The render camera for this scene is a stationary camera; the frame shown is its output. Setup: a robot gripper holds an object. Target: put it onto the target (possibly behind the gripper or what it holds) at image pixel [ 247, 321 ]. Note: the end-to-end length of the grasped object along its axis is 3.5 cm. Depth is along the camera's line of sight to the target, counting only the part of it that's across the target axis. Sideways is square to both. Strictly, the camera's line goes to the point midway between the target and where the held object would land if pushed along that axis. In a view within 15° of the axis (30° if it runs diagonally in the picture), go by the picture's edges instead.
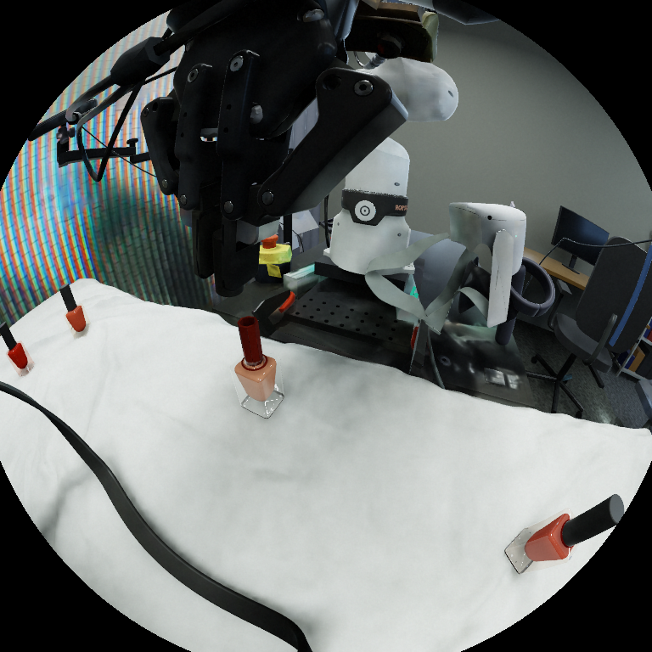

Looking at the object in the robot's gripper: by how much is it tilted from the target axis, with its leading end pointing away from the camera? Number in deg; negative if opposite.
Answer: 10

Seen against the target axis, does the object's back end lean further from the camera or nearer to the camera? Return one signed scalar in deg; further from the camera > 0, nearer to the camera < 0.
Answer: -10

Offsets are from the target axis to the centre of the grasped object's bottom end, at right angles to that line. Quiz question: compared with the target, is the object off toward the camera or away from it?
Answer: Away from it

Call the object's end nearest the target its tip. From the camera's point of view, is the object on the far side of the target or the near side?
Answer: The far side

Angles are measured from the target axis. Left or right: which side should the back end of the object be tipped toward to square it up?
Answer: Left
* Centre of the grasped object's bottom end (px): [229, 288]
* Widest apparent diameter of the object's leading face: 28 px
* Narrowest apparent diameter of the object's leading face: 16 px
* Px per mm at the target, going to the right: 1.7
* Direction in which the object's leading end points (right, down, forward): [-0.20, 0.72, 0.66]
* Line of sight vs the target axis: 57 degrees
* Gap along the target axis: 0.0194 m
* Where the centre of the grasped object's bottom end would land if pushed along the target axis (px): [234, 317]
